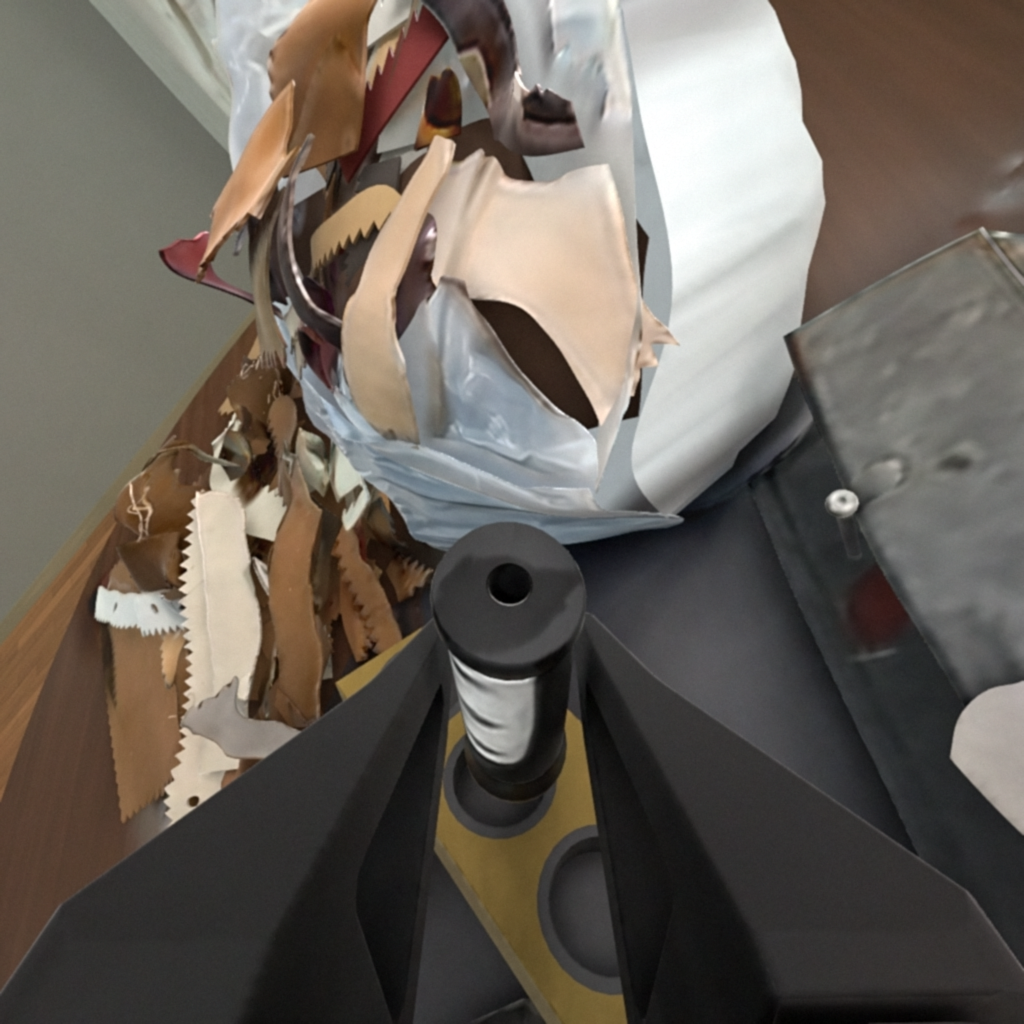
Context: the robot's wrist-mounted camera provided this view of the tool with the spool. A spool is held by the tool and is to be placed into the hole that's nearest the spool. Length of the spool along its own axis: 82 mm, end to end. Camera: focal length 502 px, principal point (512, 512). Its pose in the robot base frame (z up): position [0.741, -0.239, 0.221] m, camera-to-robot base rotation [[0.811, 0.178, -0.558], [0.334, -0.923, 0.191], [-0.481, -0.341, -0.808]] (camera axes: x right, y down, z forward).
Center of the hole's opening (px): (500, 773)
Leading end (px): (515, 747)
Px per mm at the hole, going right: 3.0
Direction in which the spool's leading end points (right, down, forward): [0.02, 0.67, 0.74]
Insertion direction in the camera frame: [0.01, 0.77, 0.64]
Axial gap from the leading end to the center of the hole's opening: 31.0 mm
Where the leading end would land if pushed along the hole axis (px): (516, 792)
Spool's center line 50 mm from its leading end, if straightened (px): (513, 640)
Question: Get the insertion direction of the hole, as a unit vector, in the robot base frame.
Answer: [-0.21, -0.59, -0.78]
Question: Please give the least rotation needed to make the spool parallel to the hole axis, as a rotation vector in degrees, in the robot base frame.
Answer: [-7, -3, 4]
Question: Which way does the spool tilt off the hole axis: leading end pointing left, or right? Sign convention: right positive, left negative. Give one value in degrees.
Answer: 0
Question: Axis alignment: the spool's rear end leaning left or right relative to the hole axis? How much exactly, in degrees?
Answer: 0 degrees
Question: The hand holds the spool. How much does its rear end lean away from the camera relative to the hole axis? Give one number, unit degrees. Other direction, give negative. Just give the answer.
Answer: -8
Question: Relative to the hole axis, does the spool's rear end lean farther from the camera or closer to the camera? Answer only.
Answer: Closer
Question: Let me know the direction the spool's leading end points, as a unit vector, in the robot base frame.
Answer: [-0.28, -0.48, -0.83]
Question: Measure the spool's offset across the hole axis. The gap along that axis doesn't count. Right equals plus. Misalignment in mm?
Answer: 5.1 mm
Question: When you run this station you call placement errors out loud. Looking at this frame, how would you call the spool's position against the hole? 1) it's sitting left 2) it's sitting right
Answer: 2
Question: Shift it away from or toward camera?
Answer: Away
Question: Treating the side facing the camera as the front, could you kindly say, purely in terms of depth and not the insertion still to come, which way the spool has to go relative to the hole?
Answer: Toward the back
